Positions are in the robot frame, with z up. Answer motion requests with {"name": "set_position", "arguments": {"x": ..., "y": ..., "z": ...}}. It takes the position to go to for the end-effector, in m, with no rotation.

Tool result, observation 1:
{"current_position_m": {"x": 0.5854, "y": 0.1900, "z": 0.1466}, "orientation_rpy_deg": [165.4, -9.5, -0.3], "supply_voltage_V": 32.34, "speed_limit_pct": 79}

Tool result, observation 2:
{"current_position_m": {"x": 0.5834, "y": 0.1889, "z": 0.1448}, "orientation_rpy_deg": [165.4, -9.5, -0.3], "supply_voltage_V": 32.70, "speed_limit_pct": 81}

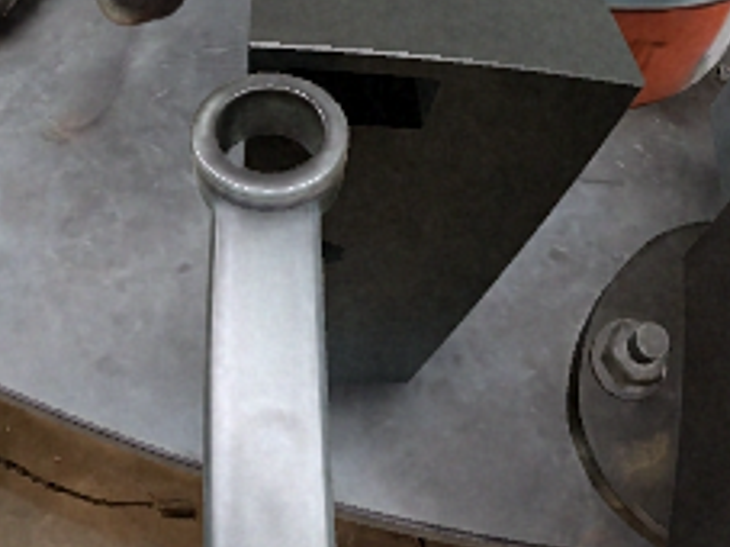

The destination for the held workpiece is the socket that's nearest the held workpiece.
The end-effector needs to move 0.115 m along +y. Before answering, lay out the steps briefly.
Now at {"x": 0.5834, "y": 0.1889, "z": 0.1448}
Move by {"x": 0.0000, "y": 0.1150, "z": 0.0000}
x: 0.5834 + 0.0000 = 0.5834
y: 0.1889 + 0.1150 = 0.3039
z: 0.1448 + 0.0000 = 0.1448
Answer: {"name": "set_position", "arguments": {"x": 0.5834, "y": 0.3039, "z": 0.1448}}
